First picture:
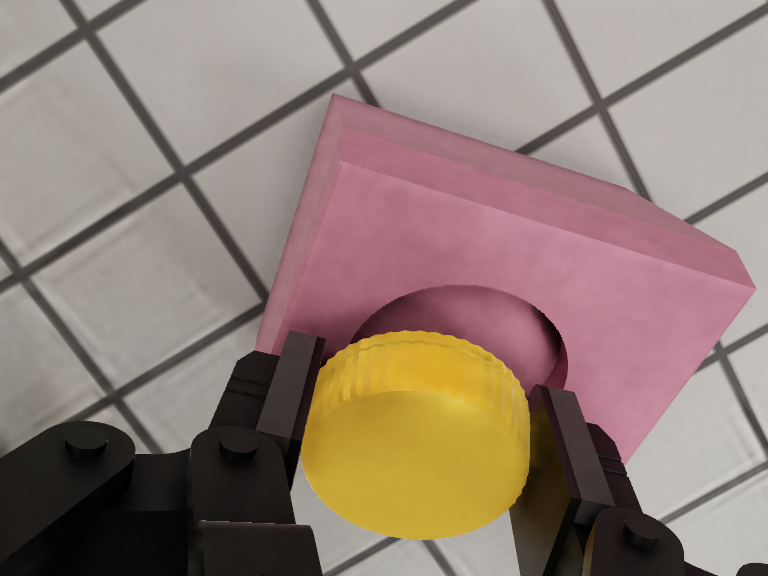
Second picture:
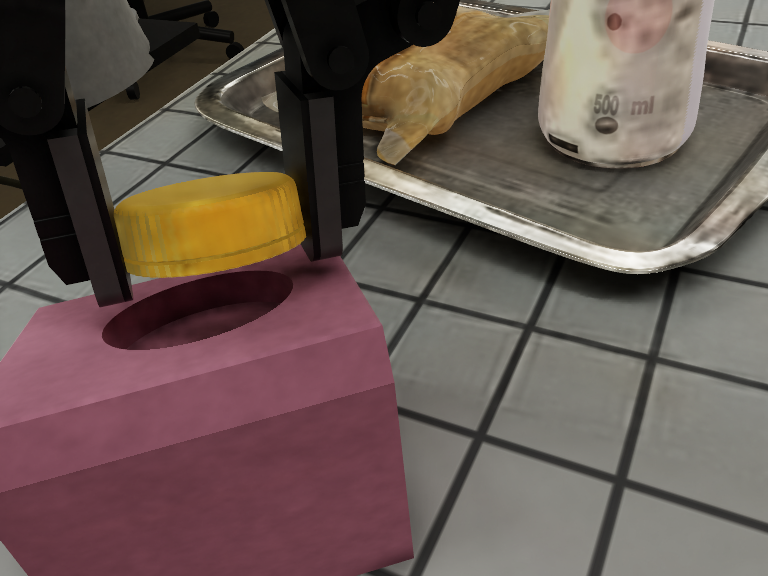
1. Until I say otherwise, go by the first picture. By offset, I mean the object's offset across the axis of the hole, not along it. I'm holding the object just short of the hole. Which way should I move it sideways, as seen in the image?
Right.

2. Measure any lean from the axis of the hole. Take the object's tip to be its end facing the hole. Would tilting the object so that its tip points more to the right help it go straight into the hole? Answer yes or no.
no

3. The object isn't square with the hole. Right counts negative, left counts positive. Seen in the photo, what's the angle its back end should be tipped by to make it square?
-4°

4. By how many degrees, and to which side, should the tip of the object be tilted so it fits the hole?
4° to the left

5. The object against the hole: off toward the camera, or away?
toward the camera
